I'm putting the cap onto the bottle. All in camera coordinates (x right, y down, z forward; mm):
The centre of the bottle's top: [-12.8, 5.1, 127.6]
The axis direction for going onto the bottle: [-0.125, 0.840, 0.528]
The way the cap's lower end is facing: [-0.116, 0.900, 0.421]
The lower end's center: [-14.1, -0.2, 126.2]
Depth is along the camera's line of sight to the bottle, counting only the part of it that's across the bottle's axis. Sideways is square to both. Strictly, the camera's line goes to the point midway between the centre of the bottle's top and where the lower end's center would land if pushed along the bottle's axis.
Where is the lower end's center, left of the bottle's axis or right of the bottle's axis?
Left
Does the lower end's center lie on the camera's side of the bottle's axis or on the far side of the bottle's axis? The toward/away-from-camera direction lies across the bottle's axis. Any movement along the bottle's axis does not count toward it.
Far side
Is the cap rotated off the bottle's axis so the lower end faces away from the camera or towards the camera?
Towards
